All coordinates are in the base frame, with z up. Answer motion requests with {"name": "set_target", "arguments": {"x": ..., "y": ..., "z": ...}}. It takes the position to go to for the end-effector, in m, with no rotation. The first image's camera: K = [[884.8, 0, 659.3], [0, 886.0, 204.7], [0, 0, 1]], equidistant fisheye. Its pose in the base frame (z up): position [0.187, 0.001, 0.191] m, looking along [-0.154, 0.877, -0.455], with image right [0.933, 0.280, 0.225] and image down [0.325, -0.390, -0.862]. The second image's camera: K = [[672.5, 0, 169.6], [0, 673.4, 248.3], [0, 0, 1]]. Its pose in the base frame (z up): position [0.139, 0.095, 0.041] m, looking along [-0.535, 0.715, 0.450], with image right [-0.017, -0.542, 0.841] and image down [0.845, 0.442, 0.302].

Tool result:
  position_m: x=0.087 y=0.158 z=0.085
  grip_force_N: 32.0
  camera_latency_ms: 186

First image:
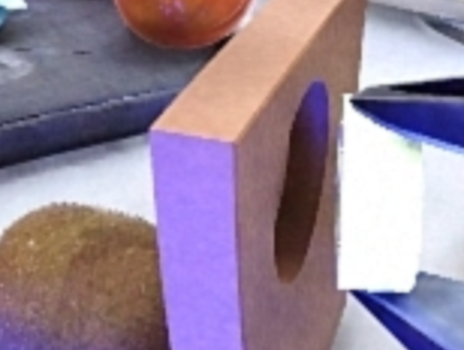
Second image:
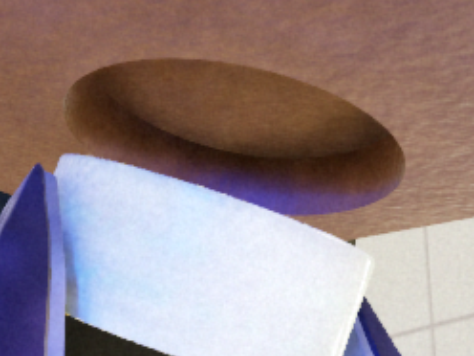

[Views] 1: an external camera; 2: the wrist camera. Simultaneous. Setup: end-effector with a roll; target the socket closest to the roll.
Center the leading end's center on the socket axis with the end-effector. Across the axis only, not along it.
{"name": "set_target", "arguments": {"x": 0.087, "y": 0.159, "z": 0.085}}
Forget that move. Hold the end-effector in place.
{"name": "set_target", "arguments": {"x": 0.087, "y": 0.158, "z": 0.085}}
